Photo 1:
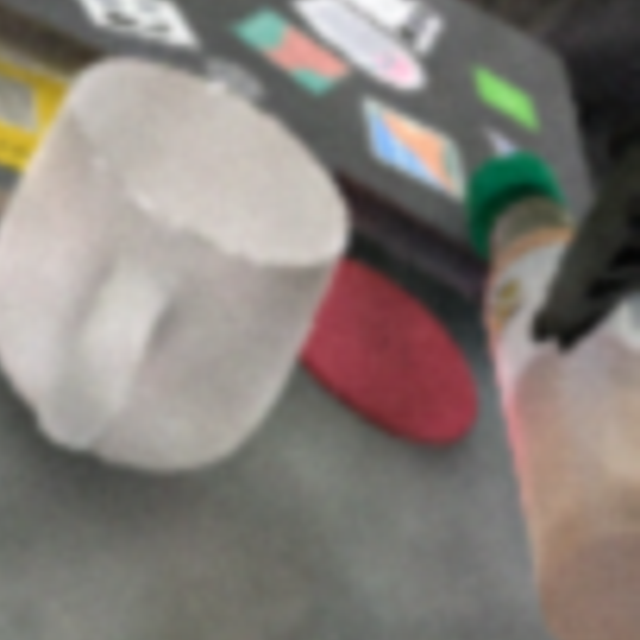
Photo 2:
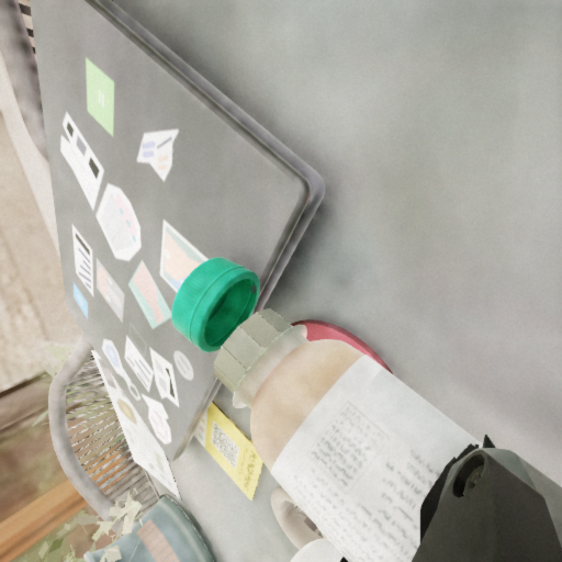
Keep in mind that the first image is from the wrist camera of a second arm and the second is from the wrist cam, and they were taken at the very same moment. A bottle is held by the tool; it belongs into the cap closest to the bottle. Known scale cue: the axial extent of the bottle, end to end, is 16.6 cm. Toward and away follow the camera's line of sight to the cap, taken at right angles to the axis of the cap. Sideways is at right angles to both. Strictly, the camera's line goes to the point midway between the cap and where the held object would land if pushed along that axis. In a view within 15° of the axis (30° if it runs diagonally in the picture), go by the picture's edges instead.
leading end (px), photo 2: (246, 342)
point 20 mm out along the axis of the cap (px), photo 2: (268, 336)
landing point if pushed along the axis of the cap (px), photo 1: (527, 209)
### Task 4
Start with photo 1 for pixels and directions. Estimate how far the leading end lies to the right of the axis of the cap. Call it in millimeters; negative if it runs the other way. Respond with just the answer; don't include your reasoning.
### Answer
5
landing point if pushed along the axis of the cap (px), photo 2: (219, 324)
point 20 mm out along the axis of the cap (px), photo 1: (530, 266)
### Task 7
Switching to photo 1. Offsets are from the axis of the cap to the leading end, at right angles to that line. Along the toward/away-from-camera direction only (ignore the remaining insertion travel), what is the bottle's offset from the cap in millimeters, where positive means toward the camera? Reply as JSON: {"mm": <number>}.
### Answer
{"mm": 7}
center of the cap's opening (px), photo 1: (519, 226)
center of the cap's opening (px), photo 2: (232, 313)
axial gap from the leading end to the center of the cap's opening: 15 mm
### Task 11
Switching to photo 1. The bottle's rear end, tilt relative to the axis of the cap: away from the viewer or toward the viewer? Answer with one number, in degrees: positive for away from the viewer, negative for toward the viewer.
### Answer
-8
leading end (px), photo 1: (535, 239)
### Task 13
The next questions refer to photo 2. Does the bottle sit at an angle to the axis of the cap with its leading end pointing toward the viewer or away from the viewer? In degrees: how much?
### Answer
away, 1 deg
